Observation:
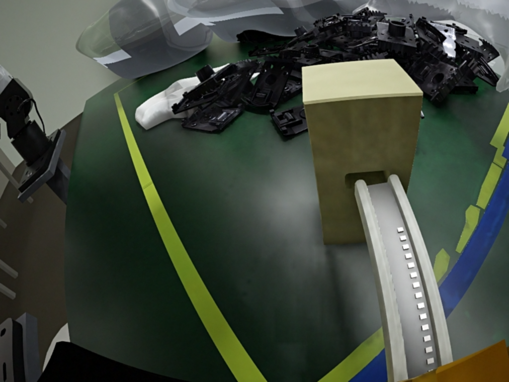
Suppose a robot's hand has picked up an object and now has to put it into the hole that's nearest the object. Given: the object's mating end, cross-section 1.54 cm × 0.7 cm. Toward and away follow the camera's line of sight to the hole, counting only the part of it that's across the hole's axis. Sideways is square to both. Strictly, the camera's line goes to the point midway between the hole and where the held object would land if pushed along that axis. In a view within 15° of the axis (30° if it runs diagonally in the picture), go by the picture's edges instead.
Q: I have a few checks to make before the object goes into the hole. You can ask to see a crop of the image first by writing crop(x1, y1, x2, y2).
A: crop(290, 110, 480, 300)
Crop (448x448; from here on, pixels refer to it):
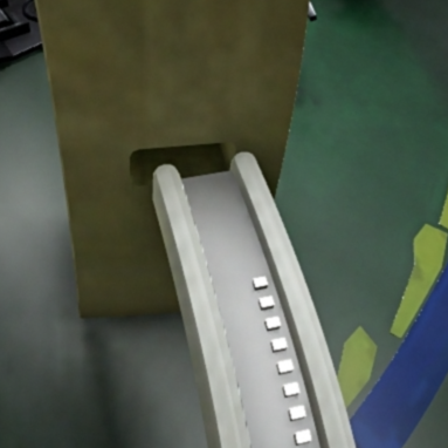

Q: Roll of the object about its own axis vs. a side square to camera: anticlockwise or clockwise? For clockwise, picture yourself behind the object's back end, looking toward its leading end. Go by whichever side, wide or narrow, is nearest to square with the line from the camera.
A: clockwise

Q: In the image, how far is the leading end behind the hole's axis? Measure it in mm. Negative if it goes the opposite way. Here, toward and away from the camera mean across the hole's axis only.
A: -0.9

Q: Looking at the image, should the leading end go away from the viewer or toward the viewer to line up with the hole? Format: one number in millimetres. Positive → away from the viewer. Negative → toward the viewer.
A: 0.9

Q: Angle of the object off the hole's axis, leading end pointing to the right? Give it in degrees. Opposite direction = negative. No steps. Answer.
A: -5

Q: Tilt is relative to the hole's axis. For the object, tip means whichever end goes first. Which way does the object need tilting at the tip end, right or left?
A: Right
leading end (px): (201, 171)
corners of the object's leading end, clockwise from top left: (150, 162), (253, 146), (247, 180), (150, 196)
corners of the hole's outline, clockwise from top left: (129, 150), (237, 141), (231, 178), (130, 186)
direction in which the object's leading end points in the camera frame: [0.04, -0.74, 0.67]
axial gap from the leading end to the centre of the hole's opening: 3.0 mm
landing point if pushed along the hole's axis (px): (197, 156)
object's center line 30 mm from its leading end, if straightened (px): (238, 365)
